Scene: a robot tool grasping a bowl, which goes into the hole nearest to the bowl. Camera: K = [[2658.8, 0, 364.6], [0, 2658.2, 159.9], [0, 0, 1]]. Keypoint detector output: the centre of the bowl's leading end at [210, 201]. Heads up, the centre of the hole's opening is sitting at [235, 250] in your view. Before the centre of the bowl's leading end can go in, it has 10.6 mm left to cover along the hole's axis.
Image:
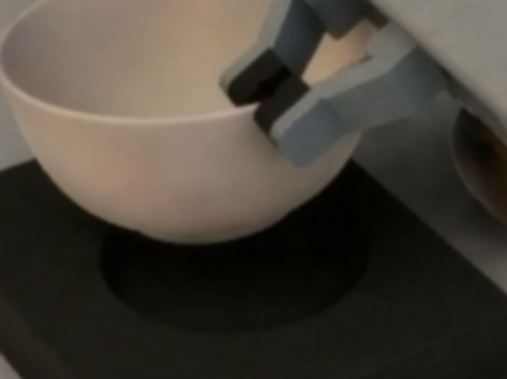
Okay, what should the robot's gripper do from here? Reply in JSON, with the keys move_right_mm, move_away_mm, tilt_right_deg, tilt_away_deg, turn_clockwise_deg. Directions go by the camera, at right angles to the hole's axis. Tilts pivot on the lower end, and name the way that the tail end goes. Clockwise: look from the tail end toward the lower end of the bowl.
{"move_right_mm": 6.6, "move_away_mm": -11.7, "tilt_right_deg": 3, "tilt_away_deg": -7, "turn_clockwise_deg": 0}
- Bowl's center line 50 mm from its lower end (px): [192, 56]
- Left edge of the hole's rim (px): [99, 259]
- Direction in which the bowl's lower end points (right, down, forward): [0.08, 0.88, 0.46]
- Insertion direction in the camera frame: [0.02, 0.83, 0.56]
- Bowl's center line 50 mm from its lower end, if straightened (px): [201, 65]
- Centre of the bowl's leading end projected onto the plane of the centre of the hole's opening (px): [212, 229]
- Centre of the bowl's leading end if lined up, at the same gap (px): [233, 222]
